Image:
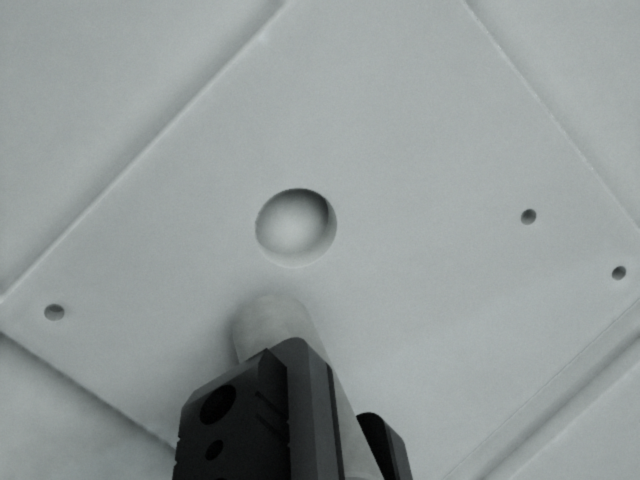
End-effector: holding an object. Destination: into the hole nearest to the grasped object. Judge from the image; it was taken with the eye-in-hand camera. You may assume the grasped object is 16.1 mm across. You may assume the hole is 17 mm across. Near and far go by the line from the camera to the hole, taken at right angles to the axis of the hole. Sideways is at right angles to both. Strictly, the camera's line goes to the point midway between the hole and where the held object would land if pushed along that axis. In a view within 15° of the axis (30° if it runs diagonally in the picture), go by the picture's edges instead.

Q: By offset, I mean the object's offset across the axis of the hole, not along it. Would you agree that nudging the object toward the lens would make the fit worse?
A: No
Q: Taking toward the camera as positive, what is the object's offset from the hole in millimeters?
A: -14.0 mm
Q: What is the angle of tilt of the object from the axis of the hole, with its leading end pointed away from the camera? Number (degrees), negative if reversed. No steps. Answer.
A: -6
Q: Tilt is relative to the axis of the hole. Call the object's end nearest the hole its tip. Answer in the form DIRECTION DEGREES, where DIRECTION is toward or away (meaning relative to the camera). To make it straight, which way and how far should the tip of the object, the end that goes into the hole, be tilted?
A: away 6
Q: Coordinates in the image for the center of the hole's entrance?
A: [296, 228]
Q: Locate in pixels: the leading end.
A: [271, 327]
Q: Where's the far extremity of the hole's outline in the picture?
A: [310, 263]
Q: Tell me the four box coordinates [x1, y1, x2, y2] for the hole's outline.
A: [255, 188, 336, 267]
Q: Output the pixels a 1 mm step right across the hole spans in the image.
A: 4.8
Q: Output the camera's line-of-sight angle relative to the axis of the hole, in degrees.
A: 23
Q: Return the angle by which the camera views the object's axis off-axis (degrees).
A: 35
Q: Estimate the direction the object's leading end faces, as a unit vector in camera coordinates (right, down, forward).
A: [-0.25, -0.43, 0.87]
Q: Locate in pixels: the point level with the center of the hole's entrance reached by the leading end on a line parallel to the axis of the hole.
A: [265, 308]
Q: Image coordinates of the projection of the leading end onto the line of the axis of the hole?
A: [305, 244]
